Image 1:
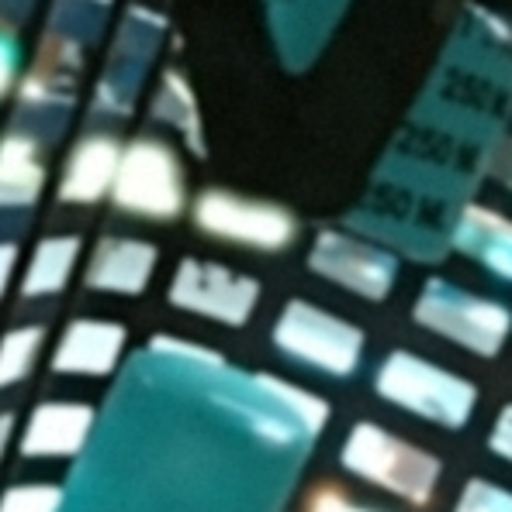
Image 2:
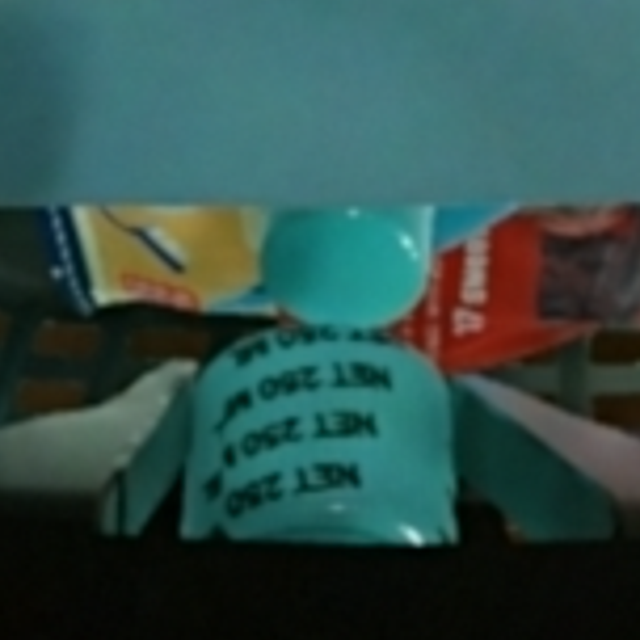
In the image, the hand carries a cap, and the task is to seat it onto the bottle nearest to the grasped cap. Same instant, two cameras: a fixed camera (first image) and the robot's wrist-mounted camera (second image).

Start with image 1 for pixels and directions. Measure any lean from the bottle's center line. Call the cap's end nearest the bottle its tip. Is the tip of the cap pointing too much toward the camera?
Yes
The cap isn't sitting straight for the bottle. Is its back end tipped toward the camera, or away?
Away
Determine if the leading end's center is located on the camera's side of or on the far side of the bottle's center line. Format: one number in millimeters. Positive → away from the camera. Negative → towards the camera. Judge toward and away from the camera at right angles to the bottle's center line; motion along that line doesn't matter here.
-1
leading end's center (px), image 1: (311, 210)
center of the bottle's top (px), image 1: (225, 390)
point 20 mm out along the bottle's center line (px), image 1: (297, 240)
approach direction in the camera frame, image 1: [-0.43, 0.90, 0.05]
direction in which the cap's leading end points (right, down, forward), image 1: [-0.44, 0.90, -0.05]
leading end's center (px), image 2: (320, 405)
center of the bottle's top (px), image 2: (341, 275)
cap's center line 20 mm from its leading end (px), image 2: (318, 532)
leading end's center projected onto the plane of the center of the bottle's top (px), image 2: (337, 275)
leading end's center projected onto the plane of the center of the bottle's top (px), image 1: (225, 391)
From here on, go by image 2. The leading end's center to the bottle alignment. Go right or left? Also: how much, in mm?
right, 1 mm
